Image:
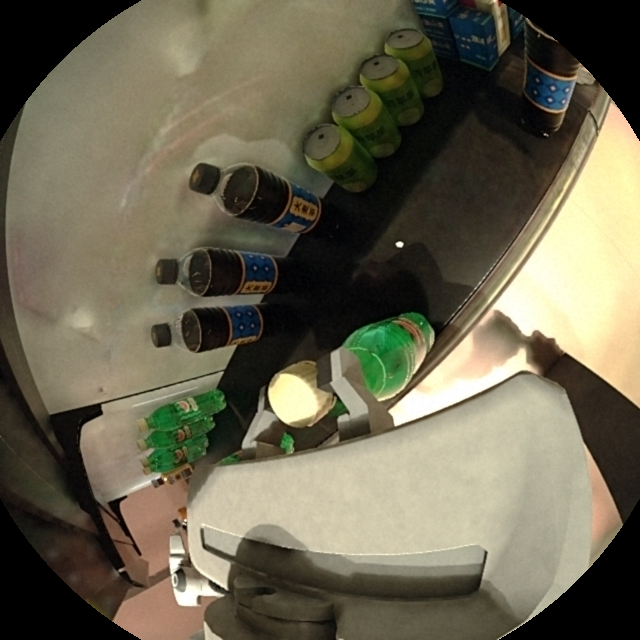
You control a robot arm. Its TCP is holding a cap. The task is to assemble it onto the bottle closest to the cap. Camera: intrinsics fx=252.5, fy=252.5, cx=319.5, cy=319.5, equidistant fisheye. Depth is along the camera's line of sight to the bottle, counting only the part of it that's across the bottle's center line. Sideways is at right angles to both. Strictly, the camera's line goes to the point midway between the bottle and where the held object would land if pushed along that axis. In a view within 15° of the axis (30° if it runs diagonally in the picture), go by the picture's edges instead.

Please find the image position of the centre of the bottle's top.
[327, 396]
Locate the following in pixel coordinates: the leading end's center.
[311, 388]
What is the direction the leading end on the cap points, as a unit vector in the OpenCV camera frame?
[0.50, -0.13, 0.86]
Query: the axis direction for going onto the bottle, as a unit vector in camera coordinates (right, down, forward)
[0.54, -0.10, 0.83]
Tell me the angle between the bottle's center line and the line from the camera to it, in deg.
38.5°
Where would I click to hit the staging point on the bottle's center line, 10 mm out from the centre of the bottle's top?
[317, 402]
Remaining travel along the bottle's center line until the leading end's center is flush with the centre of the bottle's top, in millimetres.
9 mm
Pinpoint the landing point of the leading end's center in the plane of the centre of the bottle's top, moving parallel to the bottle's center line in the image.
[320, 383]
